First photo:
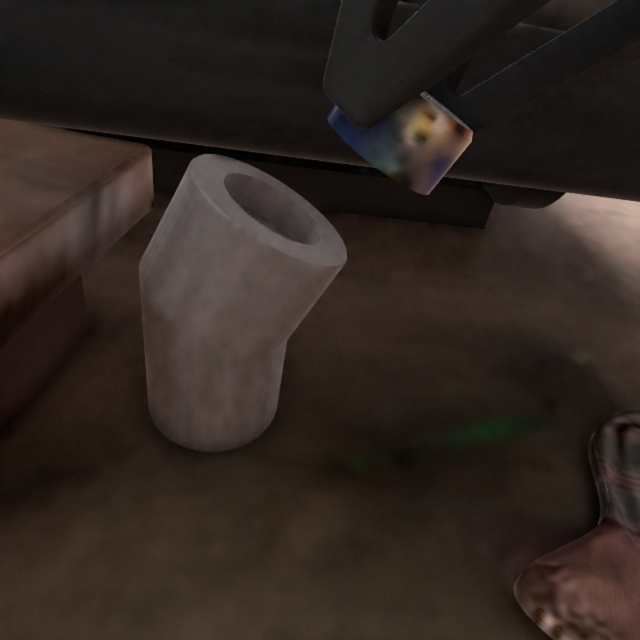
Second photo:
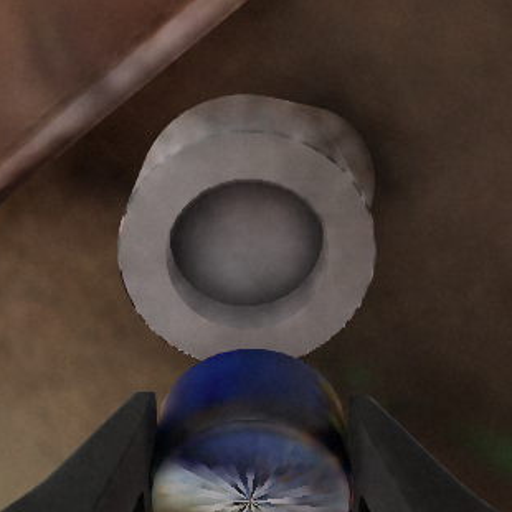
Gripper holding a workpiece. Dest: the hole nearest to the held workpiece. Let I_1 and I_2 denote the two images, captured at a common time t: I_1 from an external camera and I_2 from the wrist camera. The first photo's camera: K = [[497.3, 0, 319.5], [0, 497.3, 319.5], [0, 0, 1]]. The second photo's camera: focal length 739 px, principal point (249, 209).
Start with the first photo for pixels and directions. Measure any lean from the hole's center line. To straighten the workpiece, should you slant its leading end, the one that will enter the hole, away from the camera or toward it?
toward
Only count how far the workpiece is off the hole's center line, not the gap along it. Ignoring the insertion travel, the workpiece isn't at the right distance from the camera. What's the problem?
It's too close to the camera.
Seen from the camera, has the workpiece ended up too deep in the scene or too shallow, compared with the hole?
Too shallow
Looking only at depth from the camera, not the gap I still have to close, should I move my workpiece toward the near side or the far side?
Toward the far side.
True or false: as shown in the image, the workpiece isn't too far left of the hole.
True
